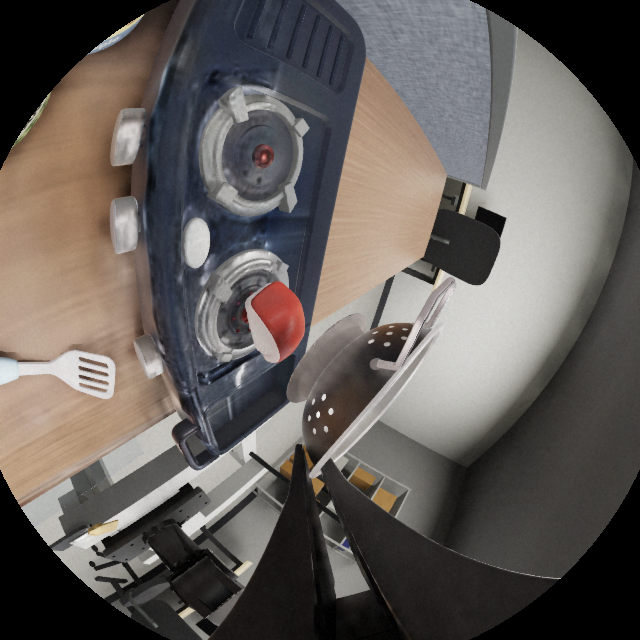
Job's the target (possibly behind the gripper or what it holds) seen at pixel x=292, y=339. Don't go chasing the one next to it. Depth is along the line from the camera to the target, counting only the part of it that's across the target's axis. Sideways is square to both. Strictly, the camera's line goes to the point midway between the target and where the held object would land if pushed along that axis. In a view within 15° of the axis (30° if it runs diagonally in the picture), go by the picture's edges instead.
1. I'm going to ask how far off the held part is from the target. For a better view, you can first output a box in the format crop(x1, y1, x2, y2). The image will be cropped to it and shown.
crop(200, 240, 430, 470)
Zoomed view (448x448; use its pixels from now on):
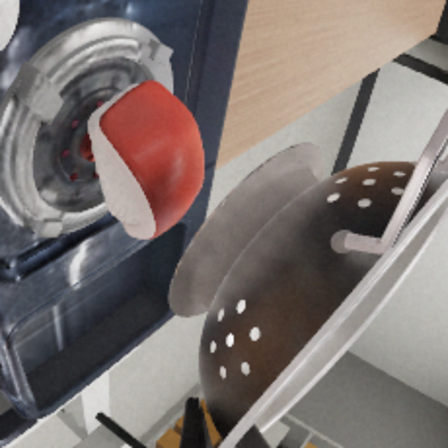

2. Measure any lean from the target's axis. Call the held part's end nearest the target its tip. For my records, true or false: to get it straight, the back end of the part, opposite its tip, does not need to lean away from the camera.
False

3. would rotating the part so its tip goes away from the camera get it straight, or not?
no
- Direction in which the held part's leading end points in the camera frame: [-0.70, -0.55, 0.46]
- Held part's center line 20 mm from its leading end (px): (305, 280)
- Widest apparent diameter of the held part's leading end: 219 px
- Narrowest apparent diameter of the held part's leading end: 77 px
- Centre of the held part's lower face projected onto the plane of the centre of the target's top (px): (170, 185)

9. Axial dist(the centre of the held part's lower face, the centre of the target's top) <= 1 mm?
No
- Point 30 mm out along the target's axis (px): (258, 241)
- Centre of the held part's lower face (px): (251, 234)

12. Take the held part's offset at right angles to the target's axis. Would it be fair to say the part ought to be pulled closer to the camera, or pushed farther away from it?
pushed

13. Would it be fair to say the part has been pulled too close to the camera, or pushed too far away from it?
pulled

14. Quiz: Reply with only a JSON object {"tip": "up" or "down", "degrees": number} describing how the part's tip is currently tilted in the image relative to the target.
{"tip": "up", "degrees": 9.4}
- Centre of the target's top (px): (180, 194)

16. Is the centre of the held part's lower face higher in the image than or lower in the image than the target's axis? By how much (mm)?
Higher, 0.8 mm
